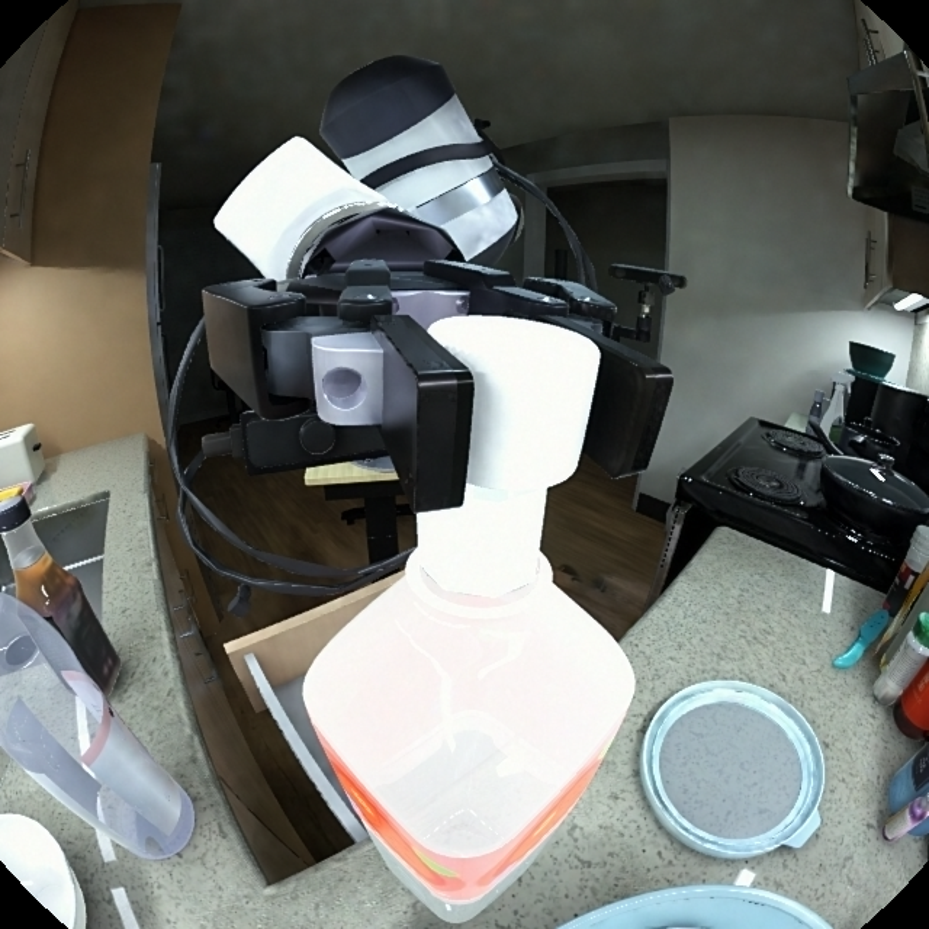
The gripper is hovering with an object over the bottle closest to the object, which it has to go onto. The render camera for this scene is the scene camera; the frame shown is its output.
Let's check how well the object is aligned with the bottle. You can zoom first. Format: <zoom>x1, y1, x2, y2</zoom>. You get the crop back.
<zoom>340, 250, 620, 530</zoom>
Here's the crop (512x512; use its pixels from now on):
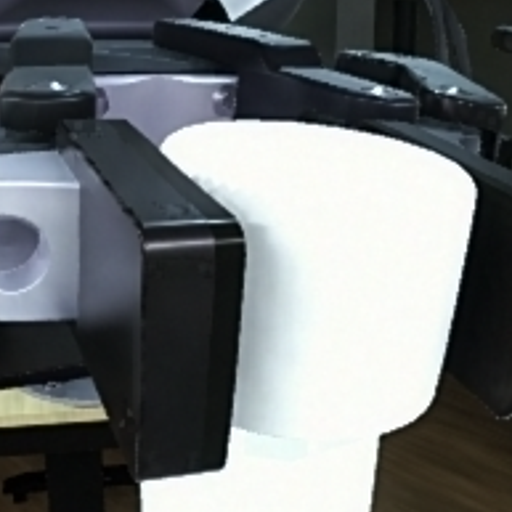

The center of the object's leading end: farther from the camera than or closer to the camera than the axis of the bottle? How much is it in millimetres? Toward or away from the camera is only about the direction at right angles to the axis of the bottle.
2.4 mm farther

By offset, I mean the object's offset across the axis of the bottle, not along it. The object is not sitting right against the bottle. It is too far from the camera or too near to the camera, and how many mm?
Too far from the camera, by 2.4 mm.

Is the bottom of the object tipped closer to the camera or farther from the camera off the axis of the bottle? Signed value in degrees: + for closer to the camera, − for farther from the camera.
-8

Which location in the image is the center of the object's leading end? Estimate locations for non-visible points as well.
(289, 362)

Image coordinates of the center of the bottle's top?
(264, 412)

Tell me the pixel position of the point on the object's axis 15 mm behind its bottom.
(306, 231)

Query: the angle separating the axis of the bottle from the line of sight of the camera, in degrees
66

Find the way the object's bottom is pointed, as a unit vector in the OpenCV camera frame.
[-0.08, 0.86, 0.51]

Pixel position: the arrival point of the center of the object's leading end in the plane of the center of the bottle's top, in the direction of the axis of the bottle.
(286, 404)
